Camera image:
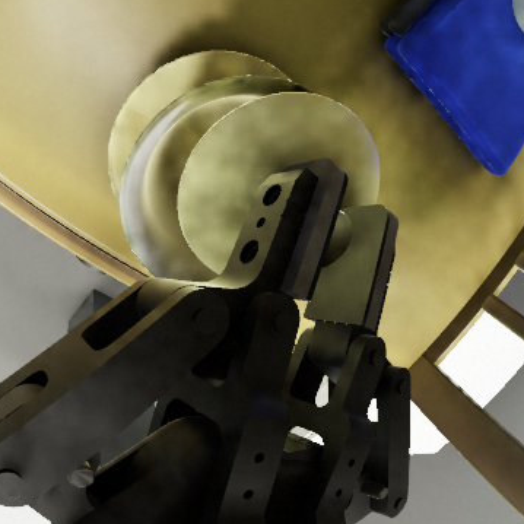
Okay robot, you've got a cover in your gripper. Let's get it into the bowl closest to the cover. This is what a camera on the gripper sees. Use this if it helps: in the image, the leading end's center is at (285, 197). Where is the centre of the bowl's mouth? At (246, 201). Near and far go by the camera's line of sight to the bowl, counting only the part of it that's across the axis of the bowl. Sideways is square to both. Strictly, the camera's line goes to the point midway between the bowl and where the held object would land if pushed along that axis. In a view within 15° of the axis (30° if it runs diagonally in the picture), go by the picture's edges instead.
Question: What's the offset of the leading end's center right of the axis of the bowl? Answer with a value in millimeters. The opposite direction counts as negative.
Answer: 11.6

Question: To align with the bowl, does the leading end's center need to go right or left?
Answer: Left

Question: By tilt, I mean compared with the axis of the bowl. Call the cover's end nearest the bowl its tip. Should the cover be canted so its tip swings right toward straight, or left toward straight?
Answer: Left

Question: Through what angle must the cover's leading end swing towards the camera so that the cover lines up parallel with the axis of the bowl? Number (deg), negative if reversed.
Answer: 0
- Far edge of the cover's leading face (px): (333, 258)
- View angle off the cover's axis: 34 degrees
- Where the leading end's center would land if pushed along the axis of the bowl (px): (279, 190)
